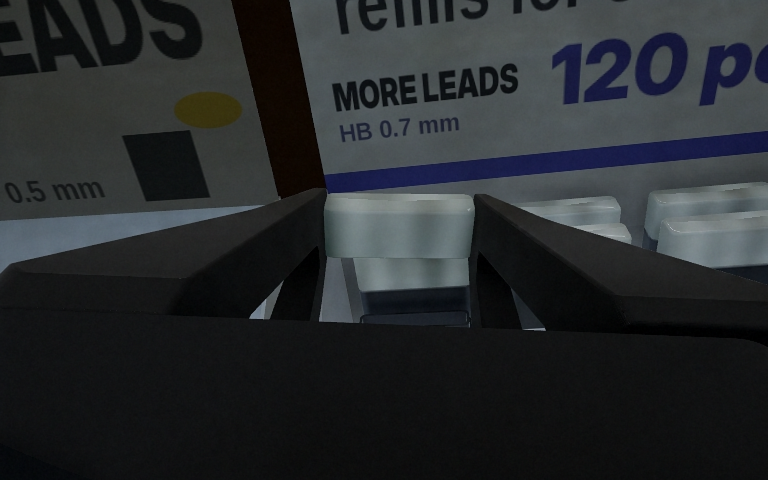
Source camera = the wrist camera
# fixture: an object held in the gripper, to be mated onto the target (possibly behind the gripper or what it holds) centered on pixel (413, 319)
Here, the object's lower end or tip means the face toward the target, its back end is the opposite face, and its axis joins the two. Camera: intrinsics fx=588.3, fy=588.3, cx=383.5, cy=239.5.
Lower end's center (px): (397, 248)
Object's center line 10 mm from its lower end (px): (398, 209)
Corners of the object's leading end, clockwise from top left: (326, 238), (467, 239), (472, 259), (323, 258)
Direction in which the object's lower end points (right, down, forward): [-0.01, 0.84, 0.54]
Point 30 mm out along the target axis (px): (403, 227)
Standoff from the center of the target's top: 34.4 mm
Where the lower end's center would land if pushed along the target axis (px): (411, 360)
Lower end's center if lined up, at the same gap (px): (401, 212)
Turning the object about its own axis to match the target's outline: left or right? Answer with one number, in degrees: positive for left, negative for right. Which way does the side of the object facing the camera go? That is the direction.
4
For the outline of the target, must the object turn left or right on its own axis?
Left
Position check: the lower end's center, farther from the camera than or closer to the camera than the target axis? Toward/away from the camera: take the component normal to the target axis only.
Closer
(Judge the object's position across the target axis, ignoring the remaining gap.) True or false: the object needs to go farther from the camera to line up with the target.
True
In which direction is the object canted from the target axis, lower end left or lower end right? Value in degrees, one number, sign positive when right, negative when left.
-7
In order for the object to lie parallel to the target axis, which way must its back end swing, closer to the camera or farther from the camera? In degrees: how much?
0°
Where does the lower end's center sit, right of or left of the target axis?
Left
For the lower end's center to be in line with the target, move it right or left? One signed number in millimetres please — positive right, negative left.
1.9
